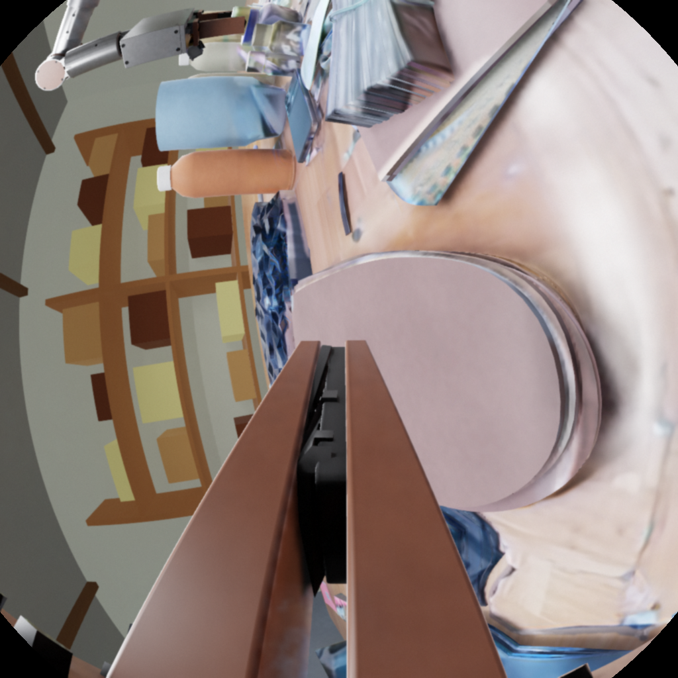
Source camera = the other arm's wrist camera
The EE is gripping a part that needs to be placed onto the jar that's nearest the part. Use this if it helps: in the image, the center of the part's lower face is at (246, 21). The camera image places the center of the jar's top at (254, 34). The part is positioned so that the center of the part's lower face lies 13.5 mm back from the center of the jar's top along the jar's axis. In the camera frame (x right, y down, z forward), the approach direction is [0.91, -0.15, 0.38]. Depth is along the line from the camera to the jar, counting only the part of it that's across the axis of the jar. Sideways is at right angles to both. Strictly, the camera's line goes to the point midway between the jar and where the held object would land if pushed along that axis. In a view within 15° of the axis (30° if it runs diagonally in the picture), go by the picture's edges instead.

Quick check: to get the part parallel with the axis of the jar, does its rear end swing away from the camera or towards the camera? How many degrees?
away, 1°
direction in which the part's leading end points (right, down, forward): [0.90, -0.14, 0.41]
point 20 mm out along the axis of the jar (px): (240, 33)
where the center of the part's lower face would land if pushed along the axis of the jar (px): (256, 21)
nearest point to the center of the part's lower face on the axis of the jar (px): (244, 34)
